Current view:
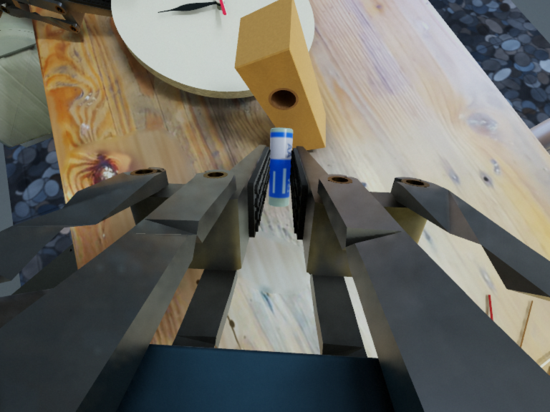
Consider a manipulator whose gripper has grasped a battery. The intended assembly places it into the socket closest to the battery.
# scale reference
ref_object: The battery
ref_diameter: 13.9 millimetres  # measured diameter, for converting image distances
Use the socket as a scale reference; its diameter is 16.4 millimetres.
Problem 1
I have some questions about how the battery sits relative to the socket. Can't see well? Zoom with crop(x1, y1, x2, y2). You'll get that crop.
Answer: crop(200, 50, 360, 210)
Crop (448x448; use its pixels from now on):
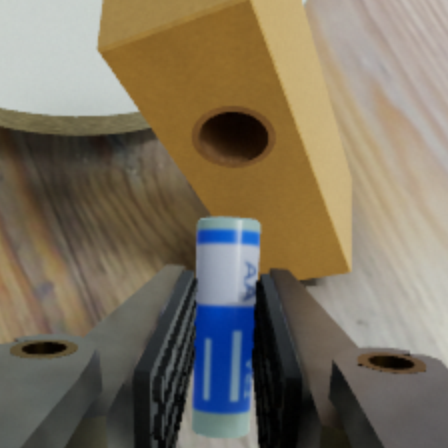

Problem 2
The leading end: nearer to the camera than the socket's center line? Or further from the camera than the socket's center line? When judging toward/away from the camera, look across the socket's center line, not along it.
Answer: nearer

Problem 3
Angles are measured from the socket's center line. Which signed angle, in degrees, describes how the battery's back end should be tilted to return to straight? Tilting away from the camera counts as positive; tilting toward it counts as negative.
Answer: -27°

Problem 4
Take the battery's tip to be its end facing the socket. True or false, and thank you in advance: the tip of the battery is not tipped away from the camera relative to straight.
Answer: True
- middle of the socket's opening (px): [233, 139]
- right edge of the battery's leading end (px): [260, 221]
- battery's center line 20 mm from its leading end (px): [225, 313]
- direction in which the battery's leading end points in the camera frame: [0.03, -0.97, -0.25]
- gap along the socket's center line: 24 mm
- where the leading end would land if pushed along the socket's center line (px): [234, 127]
